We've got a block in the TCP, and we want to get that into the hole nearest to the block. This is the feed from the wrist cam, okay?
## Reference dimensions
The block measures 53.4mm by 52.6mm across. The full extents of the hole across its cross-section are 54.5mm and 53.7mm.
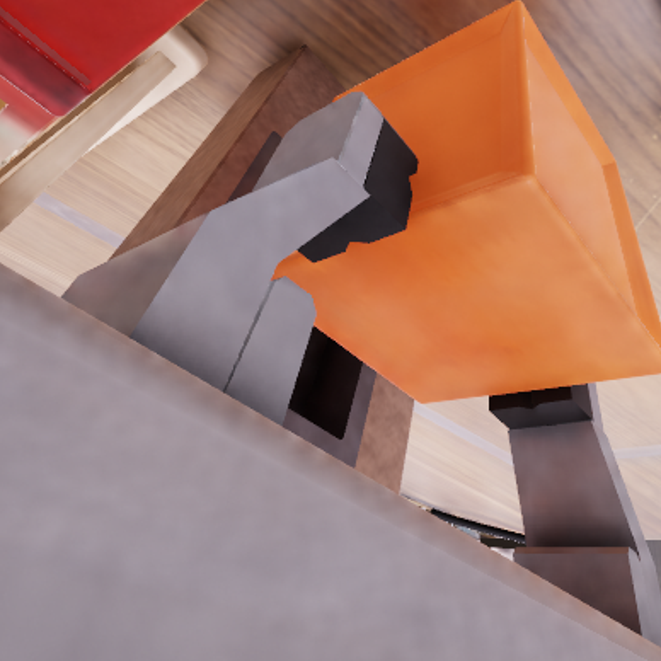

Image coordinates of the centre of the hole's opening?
(309, 289)
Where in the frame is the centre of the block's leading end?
(372, 239)
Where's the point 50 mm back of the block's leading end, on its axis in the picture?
(570, 172)
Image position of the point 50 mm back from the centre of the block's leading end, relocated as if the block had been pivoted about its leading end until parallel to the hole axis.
(570, 177)
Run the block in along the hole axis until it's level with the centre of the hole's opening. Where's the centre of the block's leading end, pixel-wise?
(287, 265)
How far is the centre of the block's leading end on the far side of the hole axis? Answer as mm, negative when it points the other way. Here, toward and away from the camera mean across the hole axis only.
-6.0
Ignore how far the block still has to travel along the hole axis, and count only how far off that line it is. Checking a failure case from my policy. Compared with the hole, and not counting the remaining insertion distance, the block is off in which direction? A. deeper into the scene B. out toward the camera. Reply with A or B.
B
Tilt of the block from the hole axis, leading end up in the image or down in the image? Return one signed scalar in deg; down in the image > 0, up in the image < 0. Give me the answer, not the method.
+1
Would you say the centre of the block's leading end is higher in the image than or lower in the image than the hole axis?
higher
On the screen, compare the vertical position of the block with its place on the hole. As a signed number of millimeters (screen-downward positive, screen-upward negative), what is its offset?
-7.7 mm
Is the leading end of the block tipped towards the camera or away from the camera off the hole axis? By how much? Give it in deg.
towards, 1°
